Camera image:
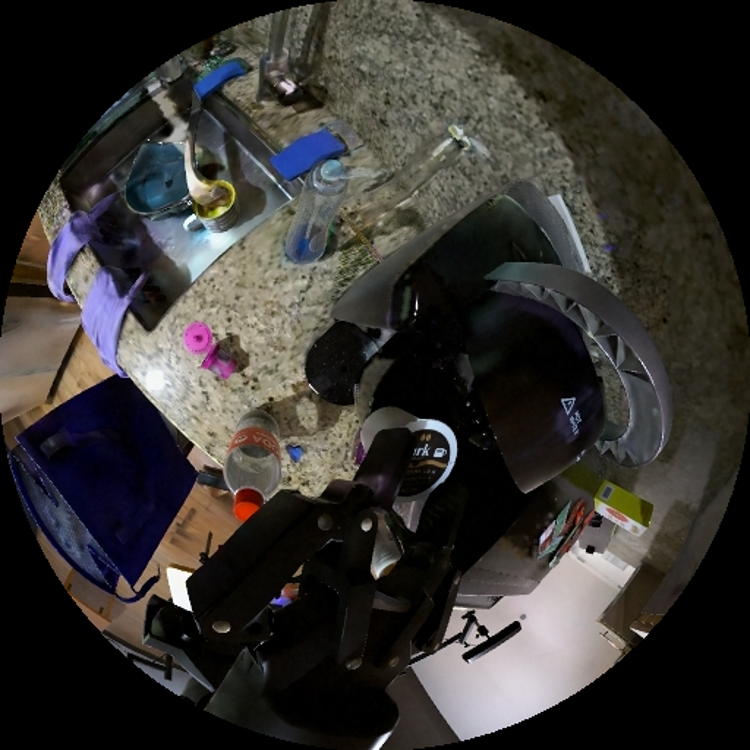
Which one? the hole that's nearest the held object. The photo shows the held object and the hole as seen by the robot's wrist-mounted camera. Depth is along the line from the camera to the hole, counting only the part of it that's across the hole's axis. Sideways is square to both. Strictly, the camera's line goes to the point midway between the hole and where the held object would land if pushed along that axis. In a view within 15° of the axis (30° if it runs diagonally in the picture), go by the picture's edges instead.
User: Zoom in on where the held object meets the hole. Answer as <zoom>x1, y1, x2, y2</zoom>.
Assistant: <zoom>260, 290, 550, 580</zoom>
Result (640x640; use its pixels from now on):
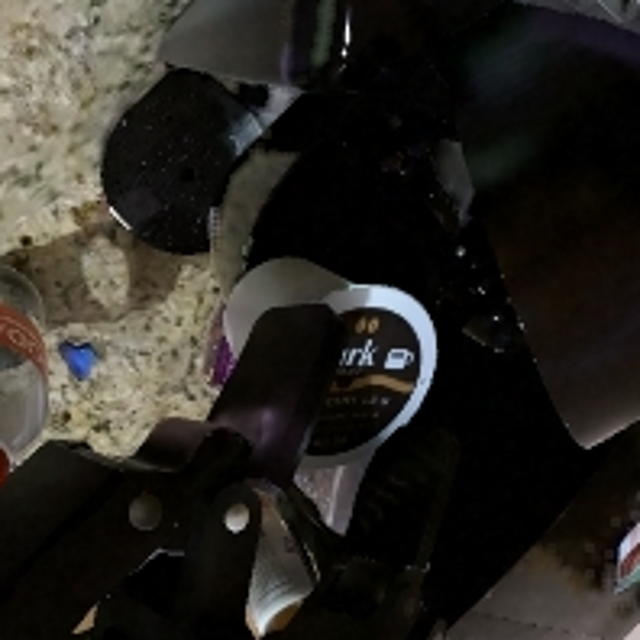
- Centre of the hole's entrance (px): (370, 292)
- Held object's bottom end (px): (280, 313)
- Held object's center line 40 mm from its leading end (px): (343, 379)
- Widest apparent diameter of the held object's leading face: 120 px
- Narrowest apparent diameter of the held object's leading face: 99 px
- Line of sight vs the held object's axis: 34°
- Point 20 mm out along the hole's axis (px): (404, 315)
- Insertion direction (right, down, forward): [-0.35, -0.19, 0.92]
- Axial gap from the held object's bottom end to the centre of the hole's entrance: 4 mm
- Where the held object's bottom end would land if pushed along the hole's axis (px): (276, 308)
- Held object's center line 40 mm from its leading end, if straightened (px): (344, 375)
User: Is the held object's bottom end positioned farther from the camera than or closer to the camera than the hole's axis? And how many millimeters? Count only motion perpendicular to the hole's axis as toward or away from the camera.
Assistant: Closer, 25 mm
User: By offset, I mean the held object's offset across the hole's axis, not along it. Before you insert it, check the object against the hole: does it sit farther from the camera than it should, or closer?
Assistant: Closer
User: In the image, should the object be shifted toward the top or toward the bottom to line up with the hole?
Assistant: Toward the top
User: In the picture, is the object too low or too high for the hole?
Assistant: It's too low in the picture.
